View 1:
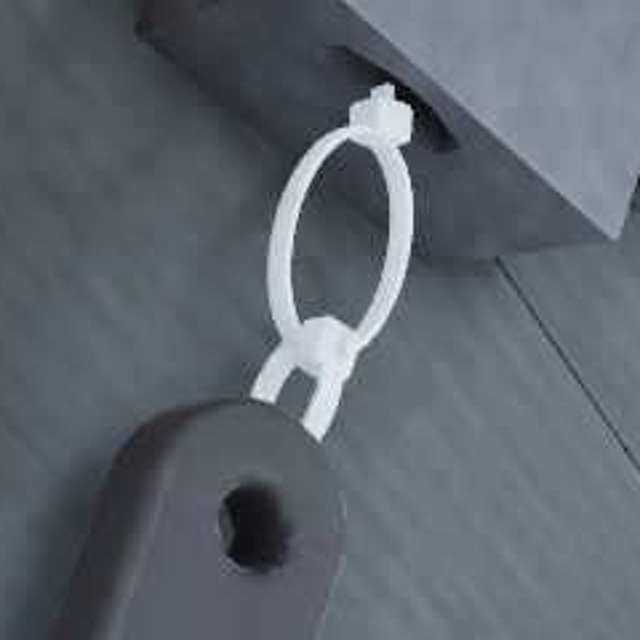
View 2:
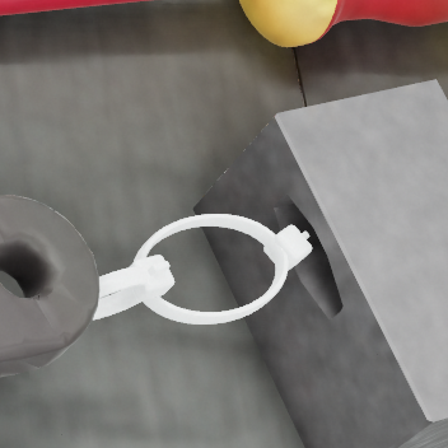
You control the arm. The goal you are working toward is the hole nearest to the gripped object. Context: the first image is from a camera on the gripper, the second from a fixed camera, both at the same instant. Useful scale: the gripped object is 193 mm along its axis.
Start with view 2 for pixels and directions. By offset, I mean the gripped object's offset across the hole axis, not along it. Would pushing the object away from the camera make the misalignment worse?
No

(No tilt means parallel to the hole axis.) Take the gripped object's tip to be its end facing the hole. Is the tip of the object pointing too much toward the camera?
No

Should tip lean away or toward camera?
toward

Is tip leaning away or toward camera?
away

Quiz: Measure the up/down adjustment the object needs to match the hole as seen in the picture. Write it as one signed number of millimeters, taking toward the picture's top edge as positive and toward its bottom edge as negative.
-2 mm

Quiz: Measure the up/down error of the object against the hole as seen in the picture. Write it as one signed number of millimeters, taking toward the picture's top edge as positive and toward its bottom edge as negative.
+2 mm
